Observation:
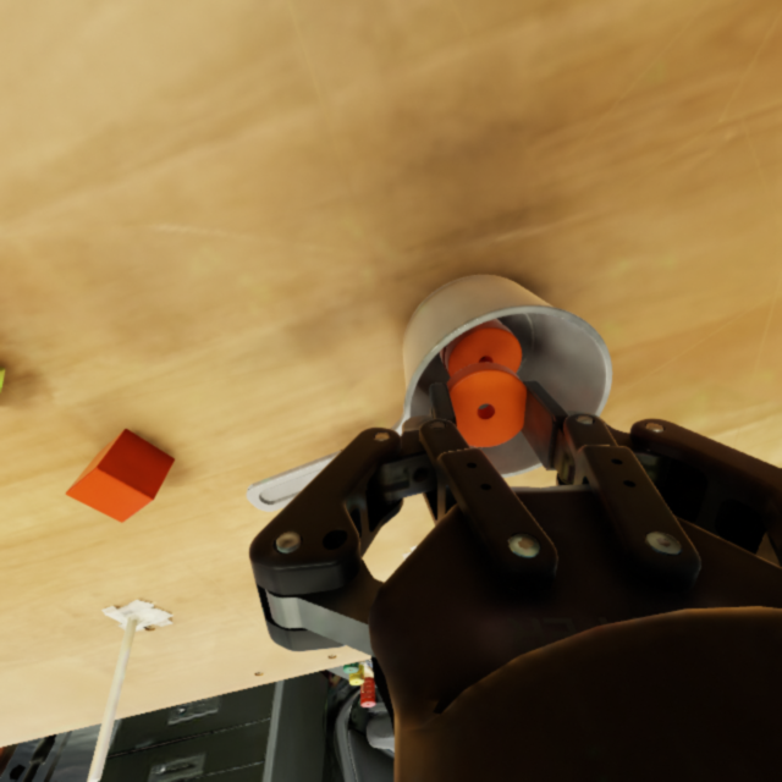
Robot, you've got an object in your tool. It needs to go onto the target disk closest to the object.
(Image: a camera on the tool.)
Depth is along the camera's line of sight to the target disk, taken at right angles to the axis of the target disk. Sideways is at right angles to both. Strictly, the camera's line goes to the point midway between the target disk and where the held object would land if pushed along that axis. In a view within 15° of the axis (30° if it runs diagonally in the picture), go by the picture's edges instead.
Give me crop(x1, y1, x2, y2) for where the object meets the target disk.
crop(360, 290, 580, 510)
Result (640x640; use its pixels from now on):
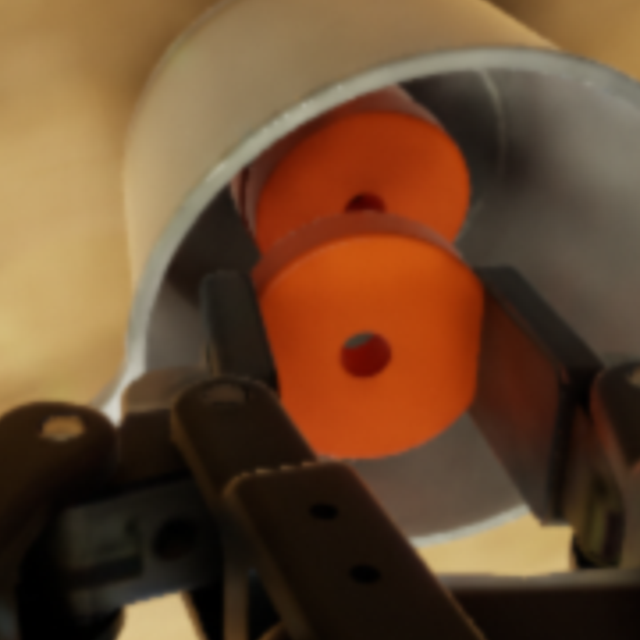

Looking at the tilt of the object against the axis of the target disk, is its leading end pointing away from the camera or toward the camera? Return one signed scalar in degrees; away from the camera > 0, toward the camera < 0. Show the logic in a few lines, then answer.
Leading end at (353, 323)
10 mm back along its center line: (367, 353)
If it were straight, that would be at (373, 362)
The difference has a component of 10.1 px toward the camera
At about 5.29 px/mm, that's 10.1 / 5.29 = 1.9 mm
Its back end leans asin(1.9 / 10) = 11° that way, so its leading end points away from the camera
Final answer: 11

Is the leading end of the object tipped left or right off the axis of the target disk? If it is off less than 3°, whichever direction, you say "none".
none

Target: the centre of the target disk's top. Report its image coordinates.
(363, 213)

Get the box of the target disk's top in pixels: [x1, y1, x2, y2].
[257, 113, 471, 303]

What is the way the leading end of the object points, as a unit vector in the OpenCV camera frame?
[0.01, -0.41, 0.91]

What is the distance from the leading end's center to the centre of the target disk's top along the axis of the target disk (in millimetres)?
25.0 mm

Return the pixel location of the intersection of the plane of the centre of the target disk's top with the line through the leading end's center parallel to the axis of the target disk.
(312, 239)
